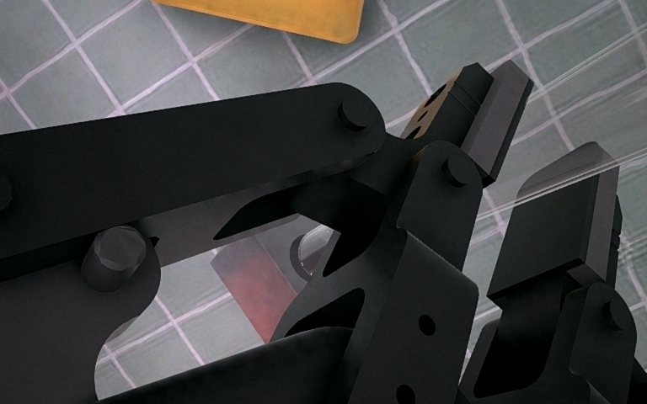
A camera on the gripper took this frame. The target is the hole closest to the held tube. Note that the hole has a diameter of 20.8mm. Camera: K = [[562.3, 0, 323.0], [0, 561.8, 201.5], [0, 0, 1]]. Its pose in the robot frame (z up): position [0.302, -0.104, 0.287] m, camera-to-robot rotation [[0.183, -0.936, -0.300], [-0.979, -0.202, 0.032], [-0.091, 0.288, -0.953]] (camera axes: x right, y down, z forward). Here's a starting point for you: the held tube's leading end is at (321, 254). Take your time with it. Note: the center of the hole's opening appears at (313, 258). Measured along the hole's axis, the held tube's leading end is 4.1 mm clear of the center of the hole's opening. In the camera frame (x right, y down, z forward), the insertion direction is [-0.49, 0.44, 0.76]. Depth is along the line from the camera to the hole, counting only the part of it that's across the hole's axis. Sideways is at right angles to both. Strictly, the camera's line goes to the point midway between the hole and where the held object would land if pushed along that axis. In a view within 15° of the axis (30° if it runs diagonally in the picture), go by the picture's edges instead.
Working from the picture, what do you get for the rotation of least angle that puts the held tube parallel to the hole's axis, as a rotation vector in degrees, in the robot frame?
[6, 11, 1]
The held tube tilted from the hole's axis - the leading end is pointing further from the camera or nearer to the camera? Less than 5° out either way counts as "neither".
Further
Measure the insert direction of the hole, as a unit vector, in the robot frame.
[-0.72, 0.41, -0.55]
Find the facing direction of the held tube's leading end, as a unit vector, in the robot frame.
[-0.60, 0.36, -0.72]
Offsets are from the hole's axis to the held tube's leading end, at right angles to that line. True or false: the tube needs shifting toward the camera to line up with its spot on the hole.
True
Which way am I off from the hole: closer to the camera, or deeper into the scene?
Deeper into the scene.
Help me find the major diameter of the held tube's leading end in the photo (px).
51 px
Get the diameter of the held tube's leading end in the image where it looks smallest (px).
46 px
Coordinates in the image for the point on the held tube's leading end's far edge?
(340, 240)
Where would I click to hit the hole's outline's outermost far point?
(330, 245)
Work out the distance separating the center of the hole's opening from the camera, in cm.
22.1 cm
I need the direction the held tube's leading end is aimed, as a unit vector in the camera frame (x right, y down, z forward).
[-0.39, 0.28, 0.88]
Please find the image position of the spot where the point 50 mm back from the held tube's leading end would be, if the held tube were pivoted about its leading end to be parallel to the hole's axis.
(397, 197)
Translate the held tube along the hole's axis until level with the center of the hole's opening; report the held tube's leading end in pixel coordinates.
(316, 258)
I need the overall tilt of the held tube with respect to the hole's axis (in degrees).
12.5°
